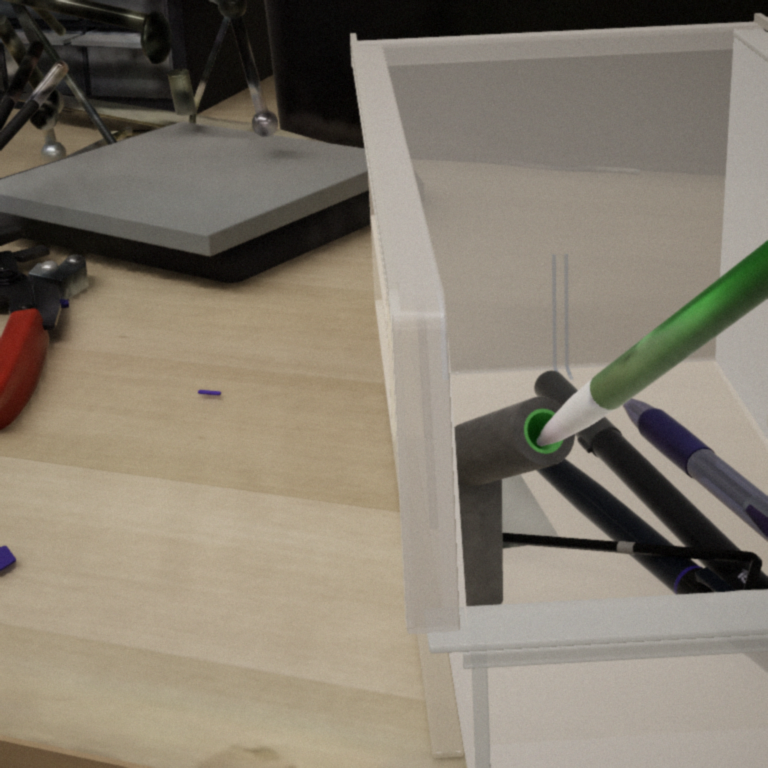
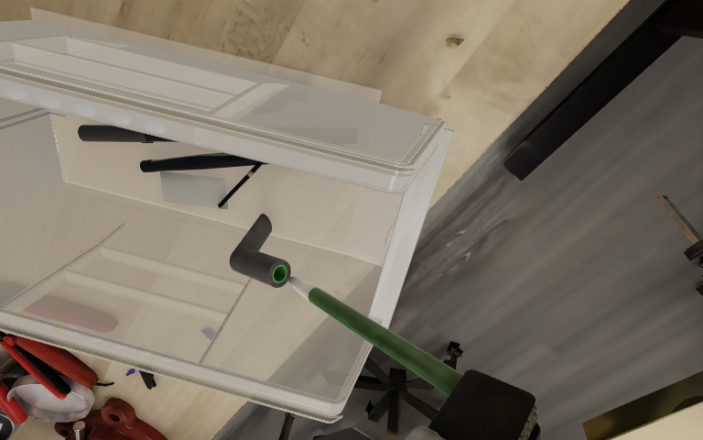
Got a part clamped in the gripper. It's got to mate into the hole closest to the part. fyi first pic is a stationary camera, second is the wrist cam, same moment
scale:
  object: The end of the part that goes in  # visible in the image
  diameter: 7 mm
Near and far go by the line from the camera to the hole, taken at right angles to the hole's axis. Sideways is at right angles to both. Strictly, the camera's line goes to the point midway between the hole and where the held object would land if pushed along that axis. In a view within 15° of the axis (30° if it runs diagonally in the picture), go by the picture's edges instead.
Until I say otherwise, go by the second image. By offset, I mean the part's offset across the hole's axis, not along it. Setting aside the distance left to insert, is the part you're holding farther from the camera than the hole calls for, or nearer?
Farther

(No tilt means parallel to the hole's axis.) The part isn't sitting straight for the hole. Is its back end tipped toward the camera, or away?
Toward

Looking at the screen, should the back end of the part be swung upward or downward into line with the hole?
upward
